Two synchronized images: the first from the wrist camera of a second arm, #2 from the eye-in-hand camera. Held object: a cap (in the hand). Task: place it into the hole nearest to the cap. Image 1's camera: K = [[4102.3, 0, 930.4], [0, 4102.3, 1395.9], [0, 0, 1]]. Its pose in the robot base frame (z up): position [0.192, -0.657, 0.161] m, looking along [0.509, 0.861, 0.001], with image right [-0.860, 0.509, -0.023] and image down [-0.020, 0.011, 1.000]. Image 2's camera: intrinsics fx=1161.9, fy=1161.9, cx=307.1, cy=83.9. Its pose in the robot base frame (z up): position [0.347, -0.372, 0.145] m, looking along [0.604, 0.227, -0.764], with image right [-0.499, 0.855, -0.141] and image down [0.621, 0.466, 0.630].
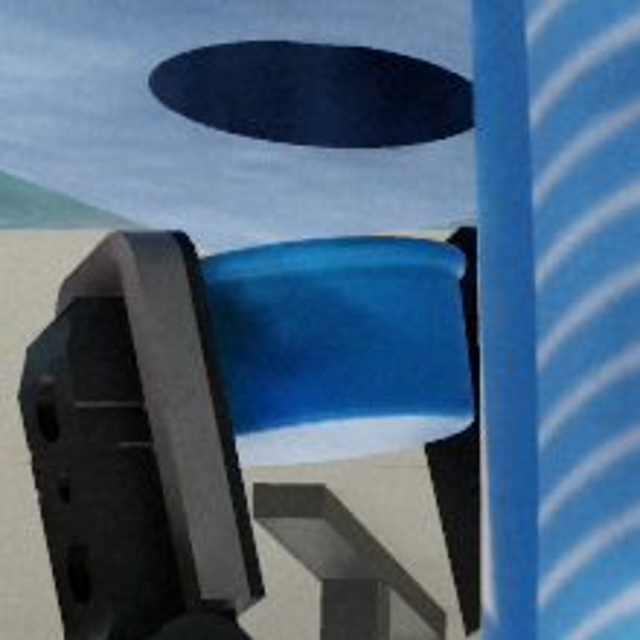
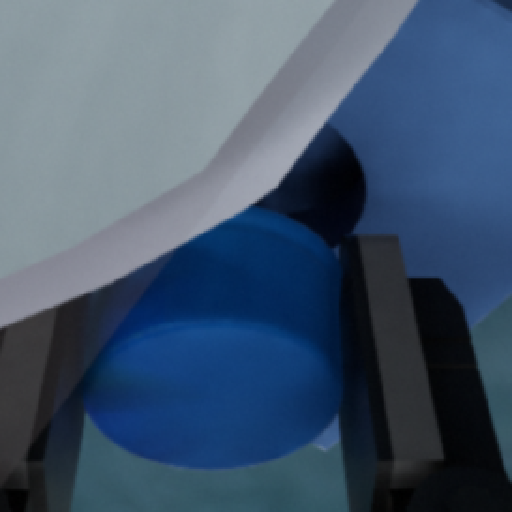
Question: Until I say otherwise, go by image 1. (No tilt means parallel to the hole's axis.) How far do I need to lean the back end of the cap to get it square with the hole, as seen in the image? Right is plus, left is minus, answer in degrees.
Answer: -10°
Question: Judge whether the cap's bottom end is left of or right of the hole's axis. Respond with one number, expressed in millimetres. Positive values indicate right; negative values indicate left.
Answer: -1.3
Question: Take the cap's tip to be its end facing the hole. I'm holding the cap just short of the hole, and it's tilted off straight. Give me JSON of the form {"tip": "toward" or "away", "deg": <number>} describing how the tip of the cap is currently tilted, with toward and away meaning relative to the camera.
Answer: {"tip": "toward", "deg": 4}
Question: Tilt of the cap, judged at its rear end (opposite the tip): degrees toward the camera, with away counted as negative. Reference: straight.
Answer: -4°
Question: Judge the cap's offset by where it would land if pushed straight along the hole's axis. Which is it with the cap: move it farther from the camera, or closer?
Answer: Move it closer to the camera, 2.5 mm.
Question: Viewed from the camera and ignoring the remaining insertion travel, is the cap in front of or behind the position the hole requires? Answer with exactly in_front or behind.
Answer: behind
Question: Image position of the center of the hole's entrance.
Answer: (320, 96)
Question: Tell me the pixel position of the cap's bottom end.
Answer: (302, 265)
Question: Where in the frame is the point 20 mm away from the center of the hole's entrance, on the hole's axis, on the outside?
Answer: (315, 297)
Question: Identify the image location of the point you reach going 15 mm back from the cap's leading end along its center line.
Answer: (324, 416)
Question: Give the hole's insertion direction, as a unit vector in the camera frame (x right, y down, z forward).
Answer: [0.02, -1.00, 0.00]
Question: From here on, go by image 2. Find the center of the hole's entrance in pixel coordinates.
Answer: (242, 181)
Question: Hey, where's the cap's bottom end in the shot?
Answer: (216, 285)
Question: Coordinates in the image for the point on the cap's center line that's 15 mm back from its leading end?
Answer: (213, 384)
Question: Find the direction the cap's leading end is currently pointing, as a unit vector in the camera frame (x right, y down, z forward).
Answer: [-0.04, -0.64, 0.77]
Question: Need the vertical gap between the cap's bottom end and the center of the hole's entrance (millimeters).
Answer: 16.2 mm
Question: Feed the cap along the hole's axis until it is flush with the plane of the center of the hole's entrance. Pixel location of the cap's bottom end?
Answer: (240, 195)
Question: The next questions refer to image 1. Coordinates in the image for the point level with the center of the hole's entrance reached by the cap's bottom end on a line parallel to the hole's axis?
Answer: (306, 103)
